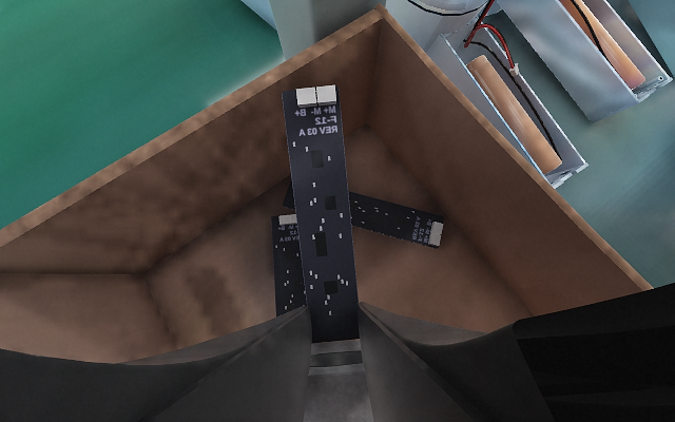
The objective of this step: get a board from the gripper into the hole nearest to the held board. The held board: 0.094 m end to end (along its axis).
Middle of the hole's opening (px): [339, 358]
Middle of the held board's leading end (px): [336, 340]
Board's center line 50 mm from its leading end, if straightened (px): [326, 213]
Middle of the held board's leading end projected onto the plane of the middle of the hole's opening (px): [337, 344]
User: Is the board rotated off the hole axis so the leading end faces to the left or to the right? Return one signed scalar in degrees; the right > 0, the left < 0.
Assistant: 1.0
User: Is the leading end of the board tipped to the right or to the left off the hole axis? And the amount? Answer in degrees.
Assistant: Right, 1.0°
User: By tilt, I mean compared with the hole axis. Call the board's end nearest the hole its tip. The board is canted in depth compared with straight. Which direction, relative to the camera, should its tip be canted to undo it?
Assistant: Toward the camera
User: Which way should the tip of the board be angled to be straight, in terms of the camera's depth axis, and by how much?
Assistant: Toward the camera, 2.9°
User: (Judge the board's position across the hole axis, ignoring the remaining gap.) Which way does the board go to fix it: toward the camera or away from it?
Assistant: Toward the camera, 8.7 mm.
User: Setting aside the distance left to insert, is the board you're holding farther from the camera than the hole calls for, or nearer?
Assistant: Farther
